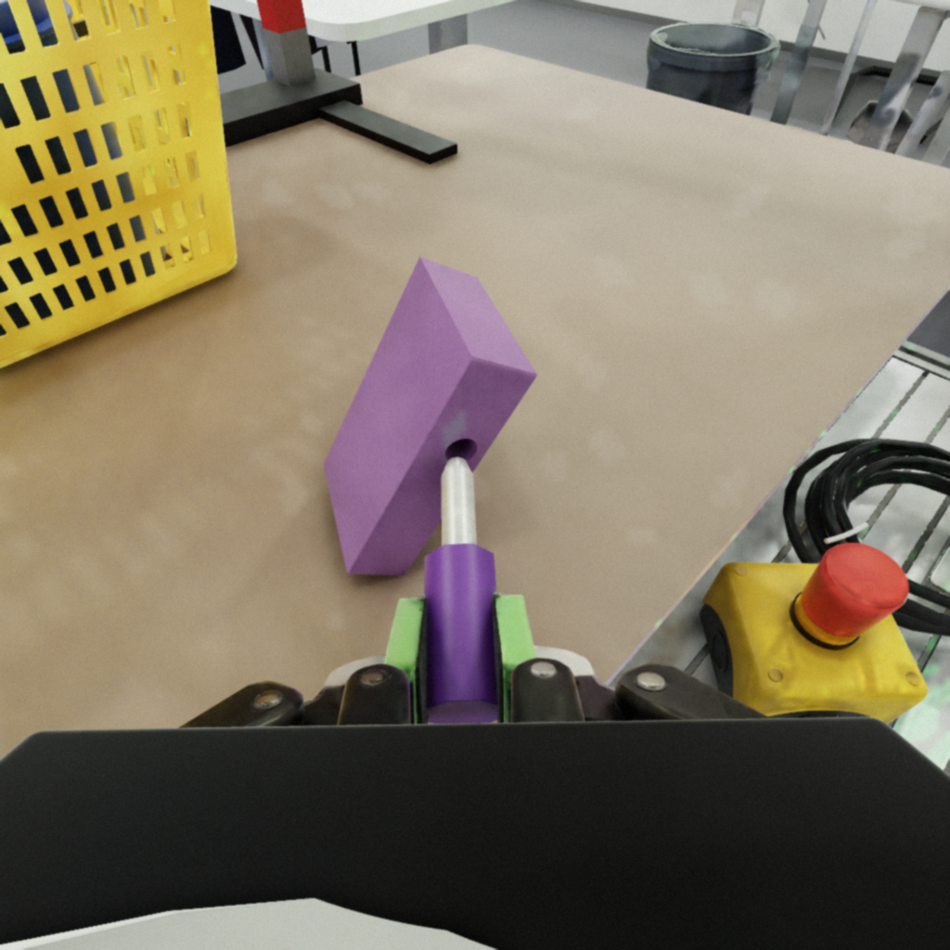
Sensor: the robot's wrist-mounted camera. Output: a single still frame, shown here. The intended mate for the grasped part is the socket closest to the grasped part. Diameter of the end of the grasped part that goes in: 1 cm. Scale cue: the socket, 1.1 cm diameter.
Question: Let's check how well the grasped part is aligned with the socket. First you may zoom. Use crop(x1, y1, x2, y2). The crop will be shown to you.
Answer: crop(360, 410, 550, 600)
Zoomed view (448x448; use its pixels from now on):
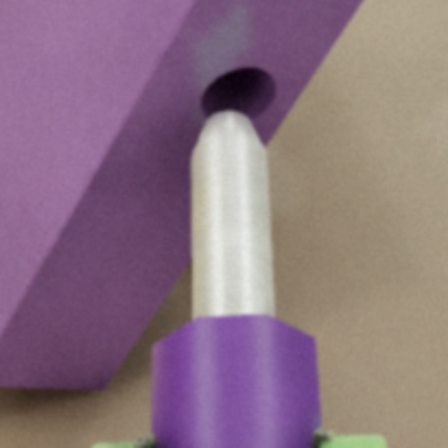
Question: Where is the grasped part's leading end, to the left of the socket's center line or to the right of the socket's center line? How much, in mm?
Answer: 2.8 mm left
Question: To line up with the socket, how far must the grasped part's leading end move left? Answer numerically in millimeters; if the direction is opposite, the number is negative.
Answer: -2.8
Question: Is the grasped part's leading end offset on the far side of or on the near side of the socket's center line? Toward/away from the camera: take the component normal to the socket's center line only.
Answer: Near side
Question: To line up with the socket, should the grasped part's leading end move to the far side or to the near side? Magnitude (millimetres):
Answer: 2.4 mm to the far side
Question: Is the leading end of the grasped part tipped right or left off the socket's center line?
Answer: Right
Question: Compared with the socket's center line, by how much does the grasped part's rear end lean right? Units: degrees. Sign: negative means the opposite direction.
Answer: -15.8
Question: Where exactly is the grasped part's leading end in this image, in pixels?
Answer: (228, 124)
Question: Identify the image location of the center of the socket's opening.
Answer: (238, 96)
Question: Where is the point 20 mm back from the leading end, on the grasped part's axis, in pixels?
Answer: (231, 245)
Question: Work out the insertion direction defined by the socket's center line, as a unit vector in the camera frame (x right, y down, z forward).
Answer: [-0.31, -0.71, 0.63]
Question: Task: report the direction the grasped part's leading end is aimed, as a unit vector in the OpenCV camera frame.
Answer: [-0.04, -0.77, 0.63]
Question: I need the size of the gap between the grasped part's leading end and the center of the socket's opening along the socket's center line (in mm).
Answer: 6.0
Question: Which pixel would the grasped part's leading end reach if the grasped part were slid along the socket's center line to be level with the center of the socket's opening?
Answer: (215, 94)
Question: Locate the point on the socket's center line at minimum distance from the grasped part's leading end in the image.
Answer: (251, 127)
